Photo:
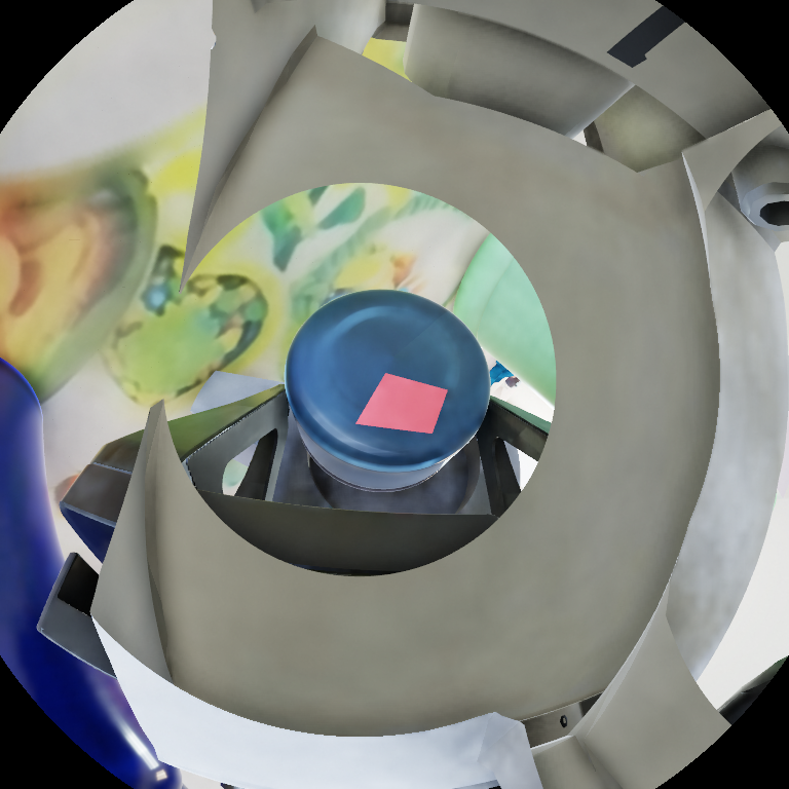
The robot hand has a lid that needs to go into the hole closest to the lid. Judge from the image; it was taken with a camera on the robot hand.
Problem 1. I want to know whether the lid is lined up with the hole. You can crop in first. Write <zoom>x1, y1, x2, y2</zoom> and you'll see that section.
<zoom>230, 210, 610, 590</zoom>
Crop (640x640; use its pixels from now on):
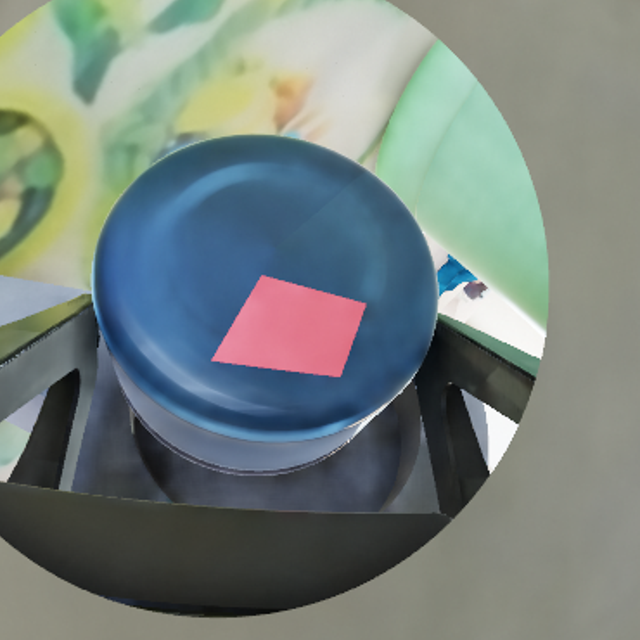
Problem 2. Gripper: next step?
Tilt the lid's back end 8 degrees away from the camera, pivoting on its leading end. Move the lid 11.1 mm right and 11.5 mm towards the camera. Then slide it straight in.
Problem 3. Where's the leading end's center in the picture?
(252, 338)
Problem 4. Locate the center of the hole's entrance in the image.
(280, 399)
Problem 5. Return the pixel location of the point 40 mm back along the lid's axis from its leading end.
(275, 249)
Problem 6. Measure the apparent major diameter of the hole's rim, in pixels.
295 px
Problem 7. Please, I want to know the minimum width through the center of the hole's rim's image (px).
259 px
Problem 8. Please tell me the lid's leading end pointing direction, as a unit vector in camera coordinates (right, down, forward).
[-0.15, 0.47, 0.87]
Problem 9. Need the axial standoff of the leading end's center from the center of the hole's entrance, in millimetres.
6.2 mm
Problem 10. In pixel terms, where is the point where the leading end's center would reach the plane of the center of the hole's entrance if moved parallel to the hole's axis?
(249, 351)
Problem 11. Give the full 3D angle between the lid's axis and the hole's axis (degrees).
8 degrees
